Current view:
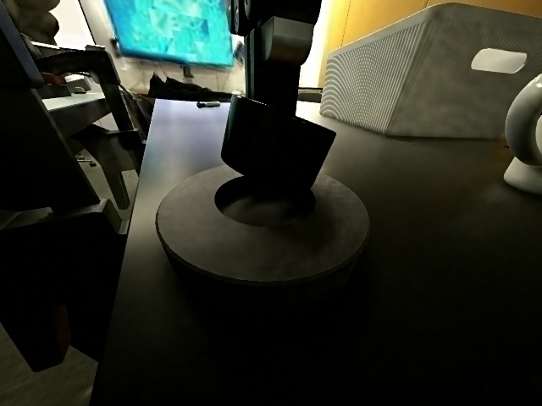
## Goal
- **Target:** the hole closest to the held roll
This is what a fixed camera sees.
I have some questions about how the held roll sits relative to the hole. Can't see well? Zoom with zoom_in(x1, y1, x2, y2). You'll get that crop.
zoom_in(180, 110, 370, 300)
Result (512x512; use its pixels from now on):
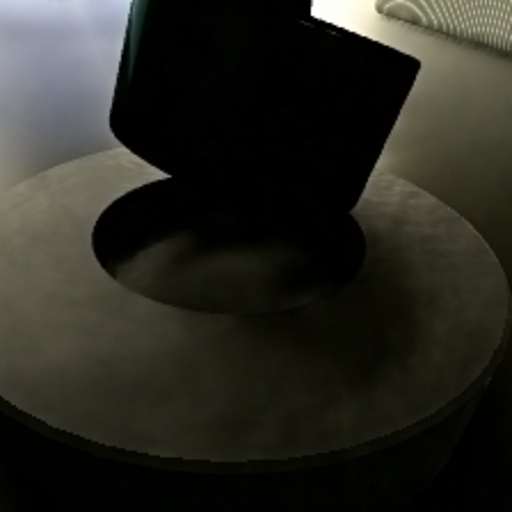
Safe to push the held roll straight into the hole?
No. Tilt the held roll's top 15 degrees left and 6 degrees to the near side, pivoting on its lower end. Move the held roll 0.7 mm left and 9.9 mm to the near side. Then push it straight in.
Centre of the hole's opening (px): [231, 225]
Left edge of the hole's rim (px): [96, 220]
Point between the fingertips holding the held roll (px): [241, 49]
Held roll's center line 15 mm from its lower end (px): [263, 76]
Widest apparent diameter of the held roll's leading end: 261 px
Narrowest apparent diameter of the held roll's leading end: 71 px
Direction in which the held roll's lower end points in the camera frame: [-0.31, 0.84, 0.44]
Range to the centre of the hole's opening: 8.2 cm
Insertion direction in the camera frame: [-0.05, 0.83, 0.55]
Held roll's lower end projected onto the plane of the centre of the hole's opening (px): [235, 201]
